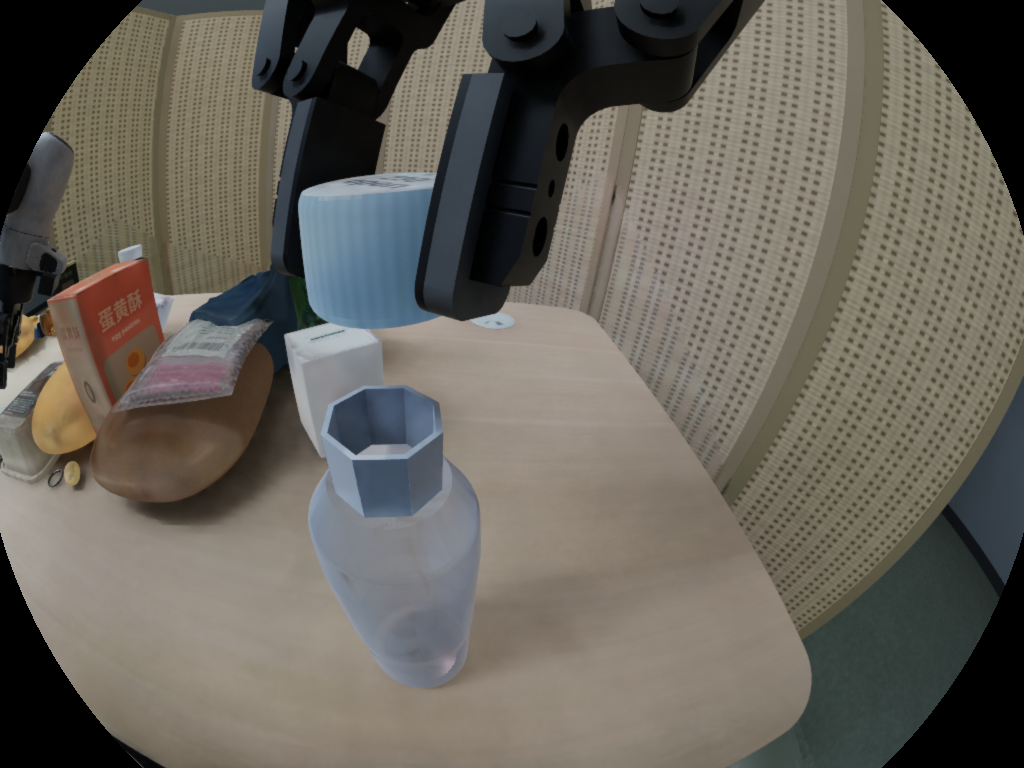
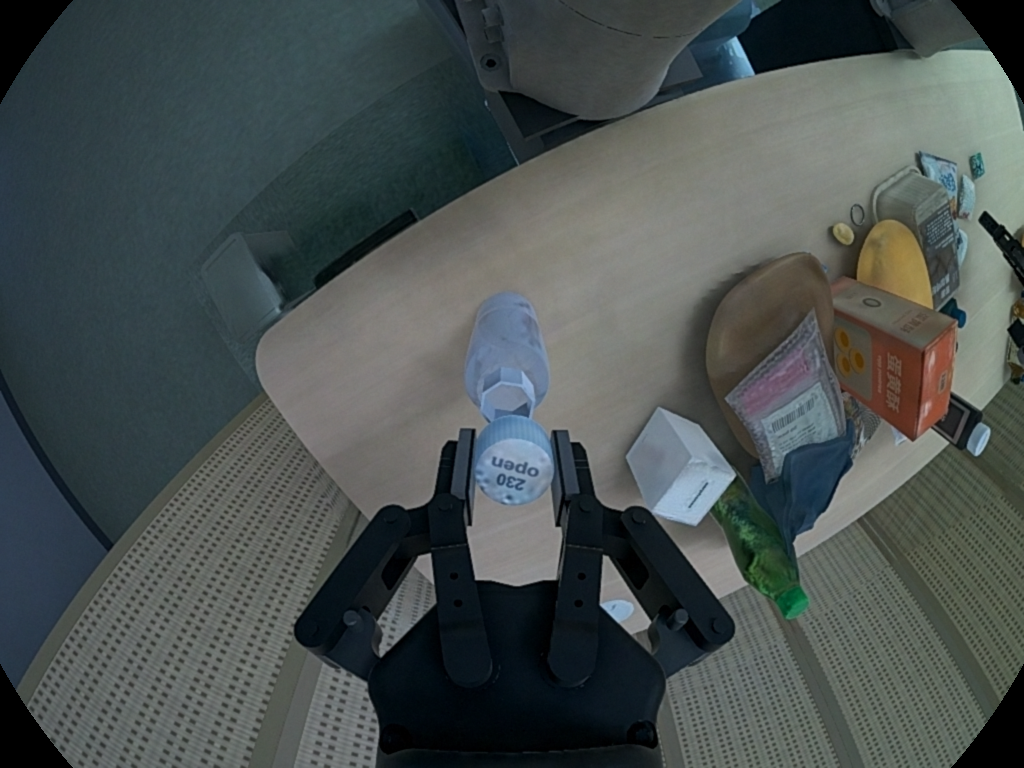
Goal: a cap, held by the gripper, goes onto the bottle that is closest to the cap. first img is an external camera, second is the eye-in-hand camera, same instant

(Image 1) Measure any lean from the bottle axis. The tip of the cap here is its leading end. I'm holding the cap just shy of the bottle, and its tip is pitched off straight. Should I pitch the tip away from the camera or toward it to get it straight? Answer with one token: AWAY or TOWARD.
TOWARD
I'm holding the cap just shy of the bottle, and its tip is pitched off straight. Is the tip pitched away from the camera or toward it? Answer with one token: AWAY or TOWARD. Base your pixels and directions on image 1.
AWAY
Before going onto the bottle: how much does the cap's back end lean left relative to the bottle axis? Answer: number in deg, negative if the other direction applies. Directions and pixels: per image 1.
5
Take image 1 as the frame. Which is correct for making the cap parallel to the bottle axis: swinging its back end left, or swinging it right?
Right
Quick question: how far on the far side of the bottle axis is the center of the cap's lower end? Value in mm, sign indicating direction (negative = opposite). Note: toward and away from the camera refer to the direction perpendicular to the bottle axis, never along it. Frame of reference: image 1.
7.5
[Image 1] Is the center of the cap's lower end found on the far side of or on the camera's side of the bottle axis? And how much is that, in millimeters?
Far side, 7.5 mm
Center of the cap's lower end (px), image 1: [391, 289]
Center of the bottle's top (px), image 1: [382, 417]
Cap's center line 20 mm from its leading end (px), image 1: [386, 192]
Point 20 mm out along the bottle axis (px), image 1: [376, 335]
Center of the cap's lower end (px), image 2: [513, 449]
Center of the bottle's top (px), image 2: [507, 406]
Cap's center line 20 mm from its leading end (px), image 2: [514, 471]
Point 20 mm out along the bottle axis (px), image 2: [507, 426]
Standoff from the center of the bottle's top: 26.8 mm
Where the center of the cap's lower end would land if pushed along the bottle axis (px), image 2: [512, 419]
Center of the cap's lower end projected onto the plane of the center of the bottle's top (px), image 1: [393, 398]
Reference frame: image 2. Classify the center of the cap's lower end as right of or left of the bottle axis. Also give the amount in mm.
Right, 2.4 mm
